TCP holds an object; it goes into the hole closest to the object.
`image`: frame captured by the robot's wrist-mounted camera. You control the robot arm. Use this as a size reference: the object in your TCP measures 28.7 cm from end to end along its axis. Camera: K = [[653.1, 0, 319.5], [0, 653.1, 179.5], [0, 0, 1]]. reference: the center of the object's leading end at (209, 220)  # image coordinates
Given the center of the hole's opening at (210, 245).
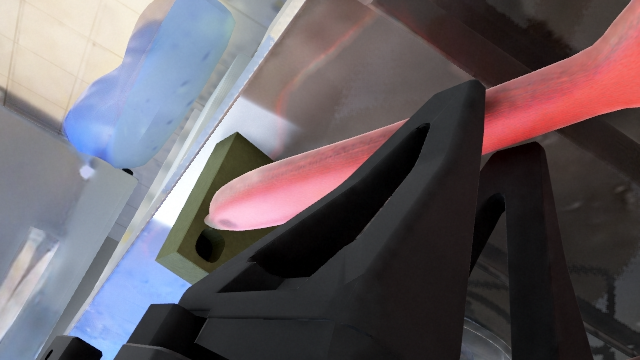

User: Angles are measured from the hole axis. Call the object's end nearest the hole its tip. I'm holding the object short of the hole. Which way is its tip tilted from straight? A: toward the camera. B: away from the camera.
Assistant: B

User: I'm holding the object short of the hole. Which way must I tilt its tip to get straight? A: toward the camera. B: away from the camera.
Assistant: A

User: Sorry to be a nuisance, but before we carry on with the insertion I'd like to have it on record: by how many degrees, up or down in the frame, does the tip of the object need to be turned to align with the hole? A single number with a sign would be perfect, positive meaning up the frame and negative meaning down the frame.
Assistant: -2°

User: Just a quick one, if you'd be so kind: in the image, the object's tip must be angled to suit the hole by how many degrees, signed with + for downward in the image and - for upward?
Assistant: +2°
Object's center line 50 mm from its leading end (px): (268, 199)
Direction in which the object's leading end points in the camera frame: [-0.58, 0.21, 0.79]
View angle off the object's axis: 28 deg
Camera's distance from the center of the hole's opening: 28.9 cm
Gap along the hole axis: 3 mm
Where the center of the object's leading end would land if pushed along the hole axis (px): (205, 222)
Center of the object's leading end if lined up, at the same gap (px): (214, 243)
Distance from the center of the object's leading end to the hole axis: 10 mm
